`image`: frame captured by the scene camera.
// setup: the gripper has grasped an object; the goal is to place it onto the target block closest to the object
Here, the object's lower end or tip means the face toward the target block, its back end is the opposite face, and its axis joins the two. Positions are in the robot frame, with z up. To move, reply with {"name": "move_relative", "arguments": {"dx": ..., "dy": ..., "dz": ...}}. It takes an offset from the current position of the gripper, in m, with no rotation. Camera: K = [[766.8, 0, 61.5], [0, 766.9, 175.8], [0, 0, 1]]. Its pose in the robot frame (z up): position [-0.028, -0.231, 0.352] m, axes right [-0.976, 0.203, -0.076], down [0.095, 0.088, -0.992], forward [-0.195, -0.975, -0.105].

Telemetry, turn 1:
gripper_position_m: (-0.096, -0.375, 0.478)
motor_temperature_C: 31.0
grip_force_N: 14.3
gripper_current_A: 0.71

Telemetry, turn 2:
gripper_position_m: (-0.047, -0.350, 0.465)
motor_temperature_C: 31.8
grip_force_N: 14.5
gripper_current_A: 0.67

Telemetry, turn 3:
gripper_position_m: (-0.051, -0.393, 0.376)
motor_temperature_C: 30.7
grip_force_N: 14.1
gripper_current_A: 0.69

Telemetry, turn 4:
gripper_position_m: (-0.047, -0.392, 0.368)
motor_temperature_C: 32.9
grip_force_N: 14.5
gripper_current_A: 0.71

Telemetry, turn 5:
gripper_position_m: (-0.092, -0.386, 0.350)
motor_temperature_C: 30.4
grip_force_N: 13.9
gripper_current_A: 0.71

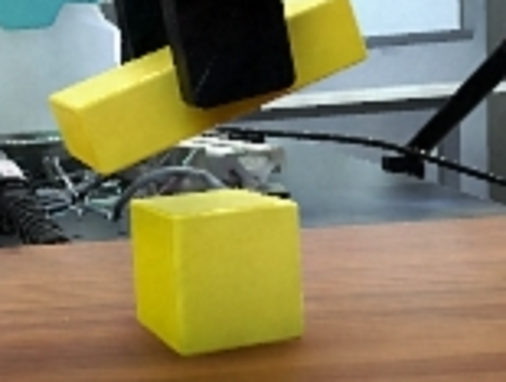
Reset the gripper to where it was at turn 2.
{"name": "move_relative", "arguments": {"dx": 0.045, "dy": 0.036, "dz": 0.115}}

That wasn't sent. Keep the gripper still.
{"name": "move_relative", "arguments": {"dx": 0.000, "dy": 0.000, "dz": 0.000}}
